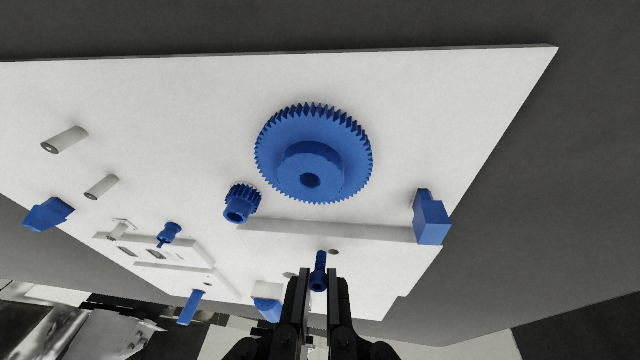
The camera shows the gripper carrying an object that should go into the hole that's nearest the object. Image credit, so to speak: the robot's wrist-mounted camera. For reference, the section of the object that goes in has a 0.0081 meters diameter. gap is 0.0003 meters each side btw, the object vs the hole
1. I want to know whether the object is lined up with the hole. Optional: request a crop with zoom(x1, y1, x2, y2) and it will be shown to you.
zoom(270, 210, 370, 310)
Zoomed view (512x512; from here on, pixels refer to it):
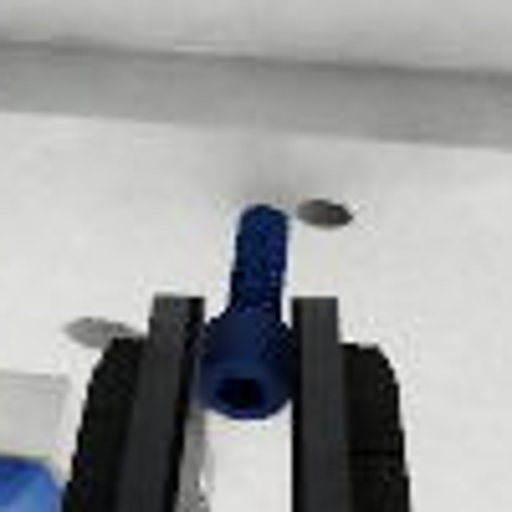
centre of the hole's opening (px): [323, 215]
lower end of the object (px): [264, 221]
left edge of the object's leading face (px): [238, 218]
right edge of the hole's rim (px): [352, 218]
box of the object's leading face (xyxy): [238, 202, 290, 239]
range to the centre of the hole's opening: 17.2 cm
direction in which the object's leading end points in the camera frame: [0.10, -0.47, 0.87]
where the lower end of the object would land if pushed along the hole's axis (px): [266, 208]
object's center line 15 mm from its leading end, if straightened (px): [253, 319]

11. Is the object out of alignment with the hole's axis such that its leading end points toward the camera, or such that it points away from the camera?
away

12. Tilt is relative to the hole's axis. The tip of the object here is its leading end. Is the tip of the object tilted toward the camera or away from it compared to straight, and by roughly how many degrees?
Away from the camera, 15°

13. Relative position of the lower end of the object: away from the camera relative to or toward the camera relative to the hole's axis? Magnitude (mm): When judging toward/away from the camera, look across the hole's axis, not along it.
0.0 mm
